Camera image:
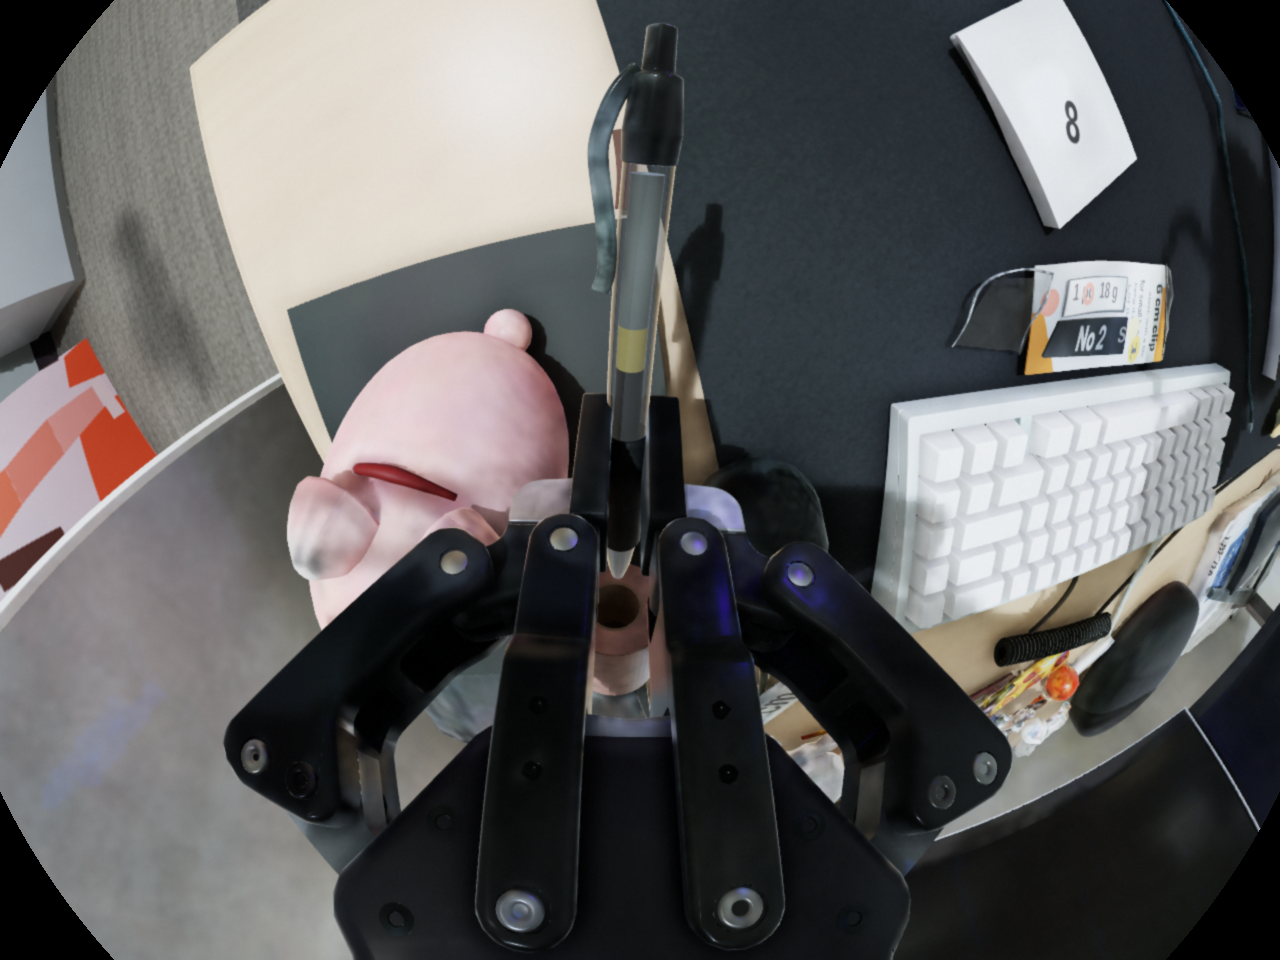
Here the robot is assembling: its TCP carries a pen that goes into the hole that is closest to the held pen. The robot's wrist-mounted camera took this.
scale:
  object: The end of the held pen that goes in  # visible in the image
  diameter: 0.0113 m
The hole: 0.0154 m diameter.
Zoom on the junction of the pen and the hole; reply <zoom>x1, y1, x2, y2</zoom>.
<zoom>520, 450, 710, 640</zoom>
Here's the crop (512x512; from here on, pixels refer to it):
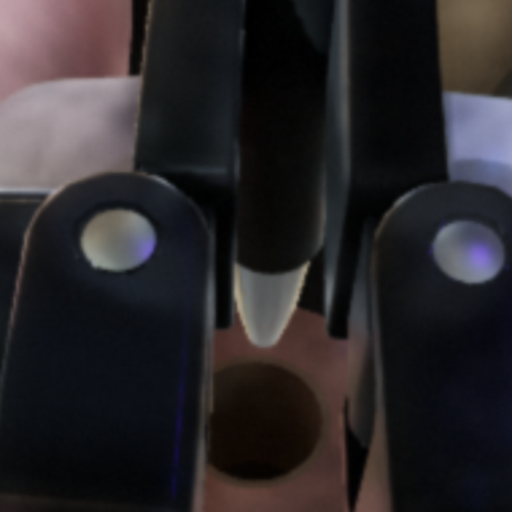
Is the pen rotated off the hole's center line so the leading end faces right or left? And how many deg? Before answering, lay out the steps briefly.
Leading end at x=263, y=335
30 mm back along its center line: x=277, y=151
If it were straight, that would be at x=270, y=180
The difference has a component of 6.0 px right
At about 10.03 px/mm, that's 6.0 / 10.03 = 0.6 mm
Its tail end leans asin(0.6 / 30) = 1° that way, so its leading end points left
Answer: Left, 1°
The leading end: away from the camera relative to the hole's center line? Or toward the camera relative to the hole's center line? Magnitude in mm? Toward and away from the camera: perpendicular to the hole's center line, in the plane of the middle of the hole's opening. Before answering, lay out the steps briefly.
Leading end at x=263, y=335, hole at x=255, y=419
Gap along the axis ≈ 3.2 mm
Pushed straight in, it lands at x=262, y=348
Its miss has a component of 71.4 px away from the camera
Scale that way ≈ 7.45 px/mm
Offset = 71.4 / 7.45 = 9.6 mm
Answer: Away, 9.6 mm
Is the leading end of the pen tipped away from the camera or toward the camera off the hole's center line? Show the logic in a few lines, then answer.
If it were straight, the pen would be seen about 31° from end-on
It's seen about 38° from end-on
Its tail end leans 38 - 31 = 7° away from the camera, so its leading end points toward the camera
Answer: Toward
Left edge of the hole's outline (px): x=187, y=416
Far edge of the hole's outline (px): x=257, y=361
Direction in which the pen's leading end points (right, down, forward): [-0.08, 0.75, 0.65]
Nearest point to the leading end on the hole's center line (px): x=255, y=407
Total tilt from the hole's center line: 7°
